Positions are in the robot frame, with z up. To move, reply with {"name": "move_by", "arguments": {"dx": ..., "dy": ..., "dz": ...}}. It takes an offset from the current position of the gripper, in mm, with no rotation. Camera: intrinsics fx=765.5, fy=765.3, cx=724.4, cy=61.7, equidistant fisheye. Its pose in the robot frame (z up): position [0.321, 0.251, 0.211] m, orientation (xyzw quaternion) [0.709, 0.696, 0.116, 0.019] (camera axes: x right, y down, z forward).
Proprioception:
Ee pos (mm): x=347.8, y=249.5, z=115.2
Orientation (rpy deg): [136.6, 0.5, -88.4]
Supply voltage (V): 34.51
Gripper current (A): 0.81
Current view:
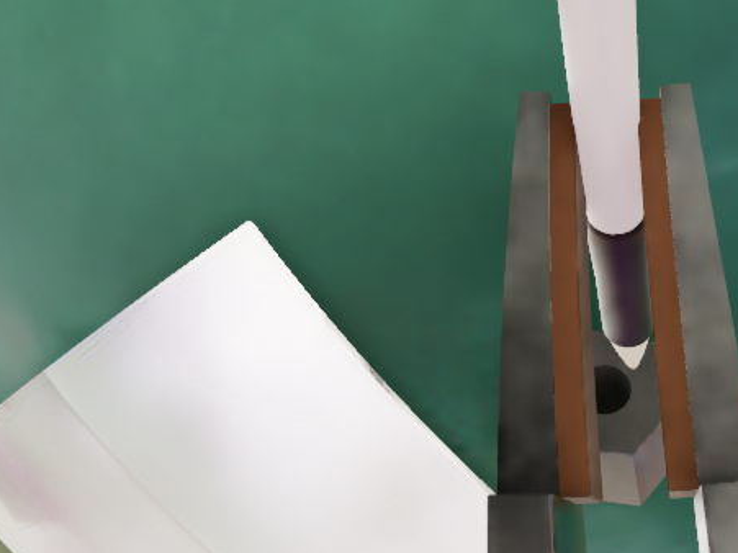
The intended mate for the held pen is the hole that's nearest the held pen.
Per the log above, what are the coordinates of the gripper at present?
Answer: x=347.8, y=249.5, z=115.2
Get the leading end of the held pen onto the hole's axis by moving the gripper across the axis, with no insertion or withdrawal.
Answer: {"name": "move_by", "arguments": {"dx": -1.5, "dy": -7.2, "dz": -2.4}}
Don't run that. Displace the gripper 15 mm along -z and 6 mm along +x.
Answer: {"name": "move_by", "arguments": {"dx": 6.0, "dy": 0.0, "dz": -15.0}}
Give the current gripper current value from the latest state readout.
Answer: 0.81 A
